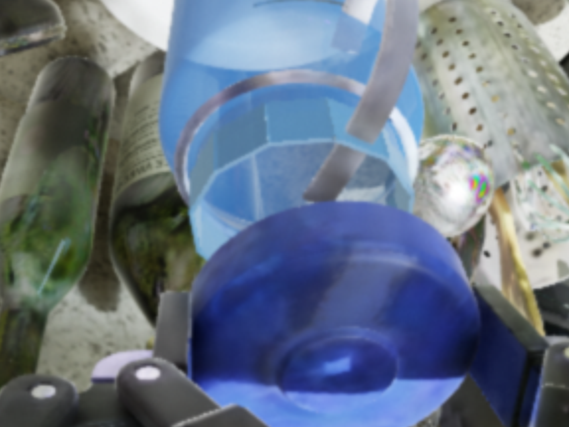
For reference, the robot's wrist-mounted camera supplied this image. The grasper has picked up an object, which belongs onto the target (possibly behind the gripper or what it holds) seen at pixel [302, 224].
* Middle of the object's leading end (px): (329, 312)
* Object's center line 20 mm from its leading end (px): (341, 368)
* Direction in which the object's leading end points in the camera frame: [-0.04, -0.54, 0.84]
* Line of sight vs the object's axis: 42 degrees
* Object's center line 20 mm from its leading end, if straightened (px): (339, 380)

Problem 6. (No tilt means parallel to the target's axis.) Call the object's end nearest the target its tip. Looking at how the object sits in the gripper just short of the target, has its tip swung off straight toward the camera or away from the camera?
Its tip has swung 14° away from the camera.

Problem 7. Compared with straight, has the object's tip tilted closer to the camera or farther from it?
Farther from the camera.

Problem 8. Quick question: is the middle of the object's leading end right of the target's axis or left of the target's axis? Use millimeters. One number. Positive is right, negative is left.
+4.1

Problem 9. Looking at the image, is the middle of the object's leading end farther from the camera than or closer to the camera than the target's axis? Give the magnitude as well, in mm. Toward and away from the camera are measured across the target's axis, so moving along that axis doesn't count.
Closer, 1.0 mm

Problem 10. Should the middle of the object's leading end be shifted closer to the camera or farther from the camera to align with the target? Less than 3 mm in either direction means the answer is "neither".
neither
